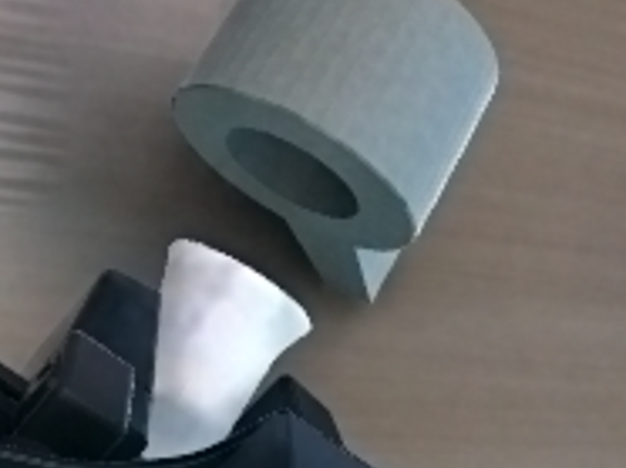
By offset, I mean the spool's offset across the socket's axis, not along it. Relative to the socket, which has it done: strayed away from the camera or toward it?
toward
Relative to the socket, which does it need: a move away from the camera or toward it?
away
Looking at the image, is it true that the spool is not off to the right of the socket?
No
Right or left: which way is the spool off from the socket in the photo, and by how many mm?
Right, 2.9 mm
